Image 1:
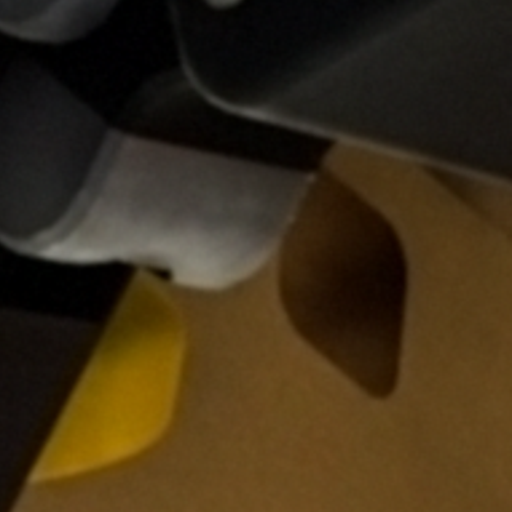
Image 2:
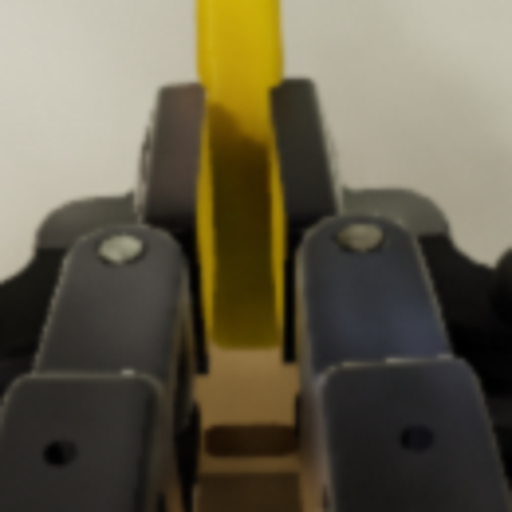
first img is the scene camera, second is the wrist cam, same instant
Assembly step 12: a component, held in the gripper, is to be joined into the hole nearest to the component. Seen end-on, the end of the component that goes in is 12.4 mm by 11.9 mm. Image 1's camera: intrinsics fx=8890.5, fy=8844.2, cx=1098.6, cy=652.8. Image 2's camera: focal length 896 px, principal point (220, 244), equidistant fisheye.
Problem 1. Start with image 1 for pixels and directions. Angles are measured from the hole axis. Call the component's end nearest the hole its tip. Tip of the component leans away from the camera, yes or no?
Yes
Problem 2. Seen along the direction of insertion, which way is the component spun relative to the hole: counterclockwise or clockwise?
It's spun clockwise.
